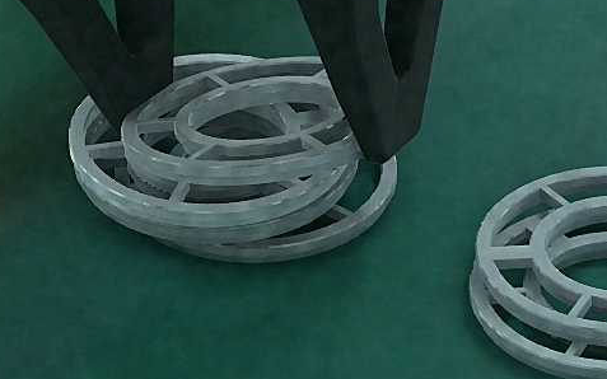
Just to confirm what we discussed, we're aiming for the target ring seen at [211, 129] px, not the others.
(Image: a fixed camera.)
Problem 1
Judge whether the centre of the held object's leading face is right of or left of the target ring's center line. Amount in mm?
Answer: Right, 10.3 mm

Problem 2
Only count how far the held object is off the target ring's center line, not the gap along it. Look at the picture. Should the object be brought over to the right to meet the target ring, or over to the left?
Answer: left

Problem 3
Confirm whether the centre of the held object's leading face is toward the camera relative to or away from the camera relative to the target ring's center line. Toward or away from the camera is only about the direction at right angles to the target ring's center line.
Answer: Toward

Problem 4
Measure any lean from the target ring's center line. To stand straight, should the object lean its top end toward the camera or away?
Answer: toward

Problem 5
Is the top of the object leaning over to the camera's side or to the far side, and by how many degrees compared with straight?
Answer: To the far side, 12 degrees.

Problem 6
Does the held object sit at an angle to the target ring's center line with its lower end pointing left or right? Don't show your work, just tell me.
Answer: Right

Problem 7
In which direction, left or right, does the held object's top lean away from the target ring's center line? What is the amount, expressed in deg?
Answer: Left, 7°
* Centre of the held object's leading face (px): (268, 132)
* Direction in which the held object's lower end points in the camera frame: [0.14, 0.92, 0.37]
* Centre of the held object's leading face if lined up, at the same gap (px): (210, 94)
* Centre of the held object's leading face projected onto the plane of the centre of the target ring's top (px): (268, 167)
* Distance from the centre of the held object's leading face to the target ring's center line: 16.8 mm
